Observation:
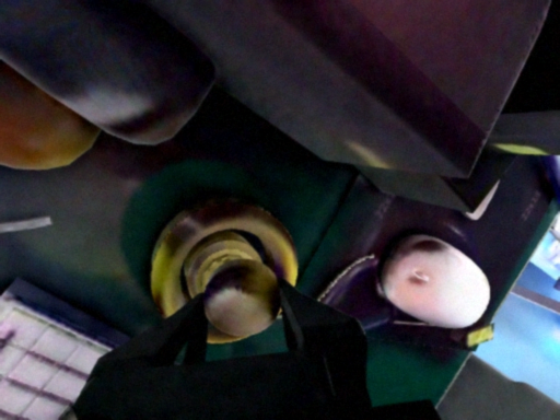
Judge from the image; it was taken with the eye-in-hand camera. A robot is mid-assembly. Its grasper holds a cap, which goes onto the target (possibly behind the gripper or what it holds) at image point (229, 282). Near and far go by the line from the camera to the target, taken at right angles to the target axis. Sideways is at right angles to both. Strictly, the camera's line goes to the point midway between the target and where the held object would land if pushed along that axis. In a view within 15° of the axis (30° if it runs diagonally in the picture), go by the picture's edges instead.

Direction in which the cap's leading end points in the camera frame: [-0.08, -0.24, 0.97]
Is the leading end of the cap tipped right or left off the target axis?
Right
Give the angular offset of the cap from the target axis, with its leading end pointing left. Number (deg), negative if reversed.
-15
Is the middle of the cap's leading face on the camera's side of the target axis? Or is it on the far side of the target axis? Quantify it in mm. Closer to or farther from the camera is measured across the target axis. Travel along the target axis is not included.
6.1 mm to the camera's side
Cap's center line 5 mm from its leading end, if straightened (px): (245, 297)
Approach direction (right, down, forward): [-0.34, -0.19, 0.92]
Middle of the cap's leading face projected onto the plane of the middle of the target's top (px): (230, 271)
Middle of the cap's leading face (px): (243, 293)
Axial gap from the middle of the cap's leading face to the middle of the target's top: 32.9 mm
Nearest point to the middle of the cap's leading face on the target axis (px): (242, 306)
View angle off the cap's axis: 27°
